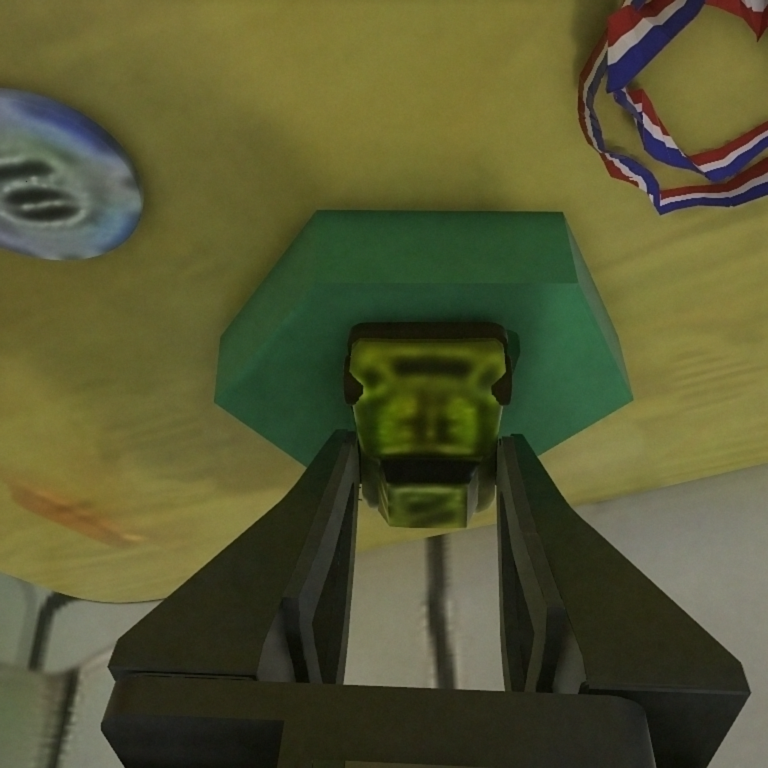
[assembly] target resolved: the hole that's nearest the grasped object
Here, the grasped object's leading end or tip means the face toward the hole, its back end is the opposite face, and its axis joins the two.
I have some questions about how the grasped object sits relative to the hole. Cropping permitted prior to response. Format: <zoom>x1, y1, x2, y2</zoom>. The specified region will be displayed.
<zoom>260, 180, 640, 560</zoom>
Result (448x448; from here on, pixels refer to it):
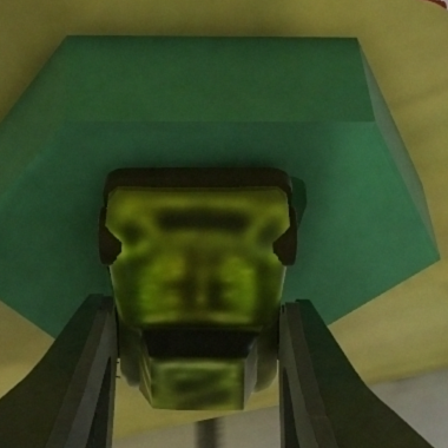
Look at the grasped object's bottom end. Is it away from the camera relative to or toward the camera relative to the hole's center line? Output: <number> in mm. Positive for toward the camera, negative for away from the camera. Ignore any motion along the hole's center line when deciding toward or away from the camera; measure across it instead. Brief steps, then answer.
Leading end at (198, 266), hole at (197, 263)
Gap along the axis ≈ 4.5 mm
Pushed straight in, it lands at (196, 247)
Its miss has a component of 16.2 px toward the camera
Scale that way ≈ 2.57 px/mm
Offset = 16.2 / 2.57 = 6.3 mm
=> 6.3
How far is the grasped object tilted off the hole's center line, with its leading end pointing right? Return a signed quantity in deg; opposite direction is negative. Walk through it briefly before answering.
Leading end at (198, 266)
20 mm back along its center line: (197, 353)
If it were straight, that would be at (205, 360)
The difference has a component of 7.5 px left
At about 5.5 px/mm, that's 7.5 / 5.5 = 1.4 mm
Its back end leans asin(1.4 / 20) = 4° that way, so its leading end points right
=> 4
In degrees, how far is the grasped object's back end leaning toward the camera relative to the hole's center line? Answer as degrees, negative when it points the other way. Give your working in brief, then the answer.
If it were straight, the grasped object would be seen about 60° from end-on
It's seen about 52° from end-on
Its back end leans 60 - 52 = 8° toward the camera, so its leading end points away from the camera
=> 8
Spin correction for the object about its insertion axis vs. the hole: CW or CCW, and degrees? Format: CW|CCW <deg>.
CW 6
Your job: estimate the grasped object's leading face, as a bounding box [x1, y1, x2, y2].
[96, 162, 298, 348]
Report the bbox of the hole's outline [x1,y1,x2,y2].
[105, 176, 316, 330]
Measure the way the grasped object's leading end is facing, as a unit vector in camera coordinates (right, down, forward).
[0.05, -0.77, 0.64]
